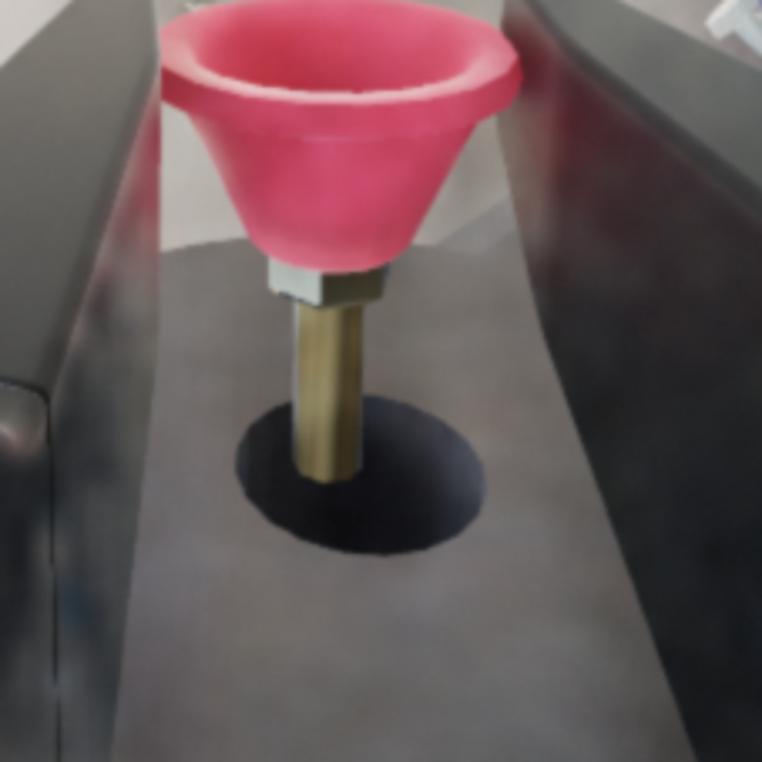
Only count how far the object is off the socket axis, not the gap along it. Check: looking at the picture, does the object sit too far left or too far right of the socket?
Too far left

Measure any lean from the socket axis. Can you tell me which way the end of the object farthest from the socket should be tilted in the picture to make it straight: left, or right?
Right

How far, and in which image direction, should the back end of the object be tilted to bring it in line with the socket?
3° to the right

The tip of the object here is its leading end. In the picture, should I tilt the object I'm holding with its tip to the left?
Yes

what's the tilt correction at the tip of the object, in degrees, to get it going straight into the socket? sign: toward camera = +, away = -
-7°

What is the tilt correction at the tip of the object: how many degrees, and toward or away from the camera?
7° away from the camera

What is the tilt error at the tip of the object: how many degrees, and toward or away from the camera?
7° toward the camera

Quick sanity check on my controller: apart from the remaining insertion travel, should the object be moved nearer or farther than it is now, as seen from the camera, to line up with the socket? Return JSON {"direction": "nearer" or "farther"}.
{"direction": "farther"}

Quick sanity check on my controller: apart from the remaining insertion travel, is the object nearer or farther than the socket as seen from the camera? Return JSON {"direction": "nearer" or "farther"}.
{"direction": "nearer"}
